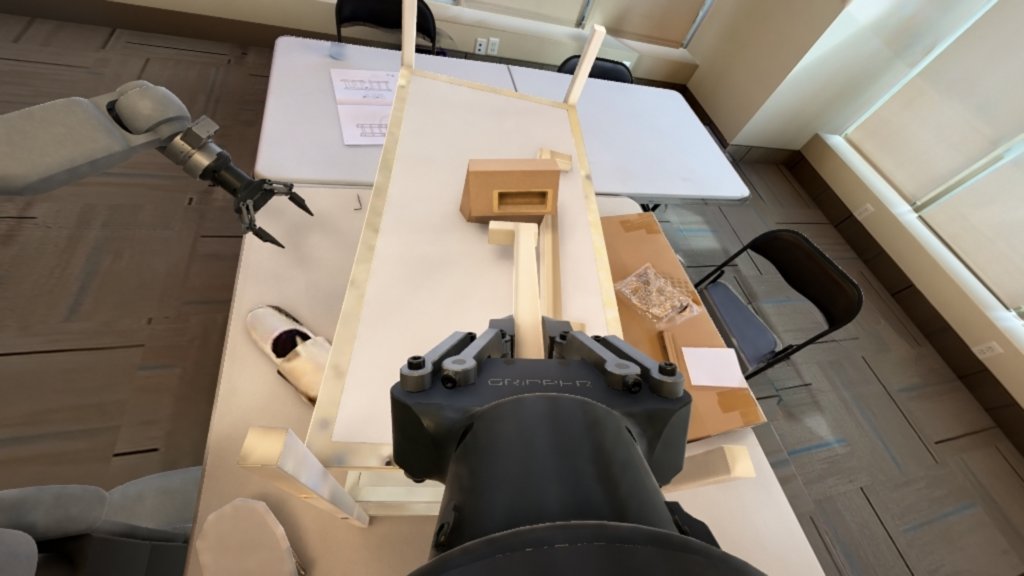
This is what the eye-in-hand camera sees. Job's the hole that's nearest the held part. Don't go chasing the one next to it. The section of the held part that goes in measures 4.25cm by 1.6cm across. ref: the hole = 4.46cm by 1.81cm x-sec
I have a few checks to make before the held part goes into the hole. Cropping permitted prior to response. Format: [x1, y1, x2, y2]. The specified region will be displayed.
[430, 180, 620, 370]
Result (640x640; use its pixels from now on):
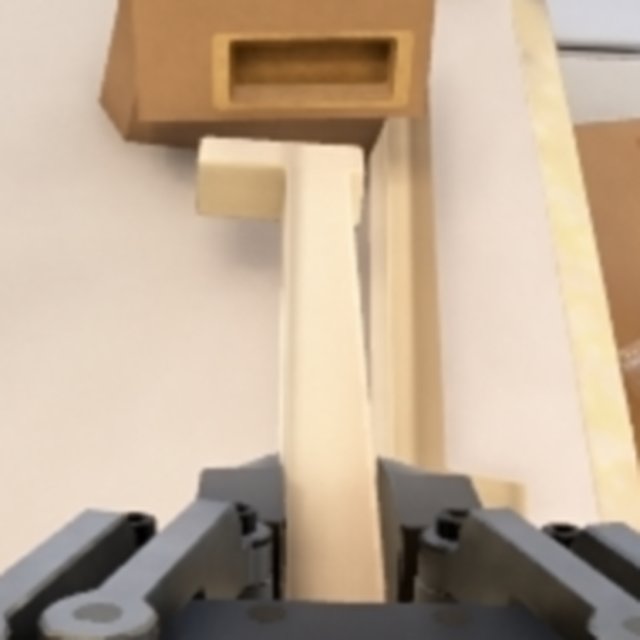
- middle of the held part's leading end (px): (280, 168)
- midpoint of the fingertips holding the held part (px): (324, 463)
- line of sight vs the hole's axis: 24 degrees
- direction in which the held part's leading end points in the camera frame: [0.01, -0.54, 0.84]
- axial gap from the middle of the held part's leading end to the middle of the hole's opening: 14.7 mm
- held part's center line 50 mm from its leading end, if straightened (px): (295, 268)
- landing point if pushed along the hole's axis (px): (276, 143)

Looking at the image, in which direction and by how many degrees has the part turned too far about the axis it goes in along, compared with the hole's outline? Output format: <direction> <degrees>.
clockwise 3

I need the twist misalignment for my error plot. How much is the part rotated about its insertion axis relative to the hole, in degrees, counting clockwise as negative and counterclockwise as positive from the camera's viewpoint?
-3°

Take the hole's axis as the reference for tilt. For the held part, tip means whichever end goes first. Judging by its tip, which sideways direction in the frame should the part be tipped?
Left

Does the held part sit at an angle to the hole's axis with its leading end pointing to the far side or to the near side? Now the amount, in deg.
far side, 5 degrees

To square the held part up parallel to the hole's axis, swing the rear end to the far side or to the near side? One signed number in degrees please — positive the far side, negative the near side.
5

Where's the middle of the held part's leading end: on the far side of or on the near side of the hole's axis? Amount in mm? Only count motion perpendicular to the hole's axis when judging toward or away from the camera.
far side, 18.9 mm

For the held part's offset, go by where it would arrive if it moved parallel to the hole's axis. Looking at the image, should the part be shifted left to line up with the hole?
No

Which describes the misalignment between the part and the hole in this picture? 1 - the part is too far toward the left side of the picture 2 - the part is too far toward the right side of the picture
1
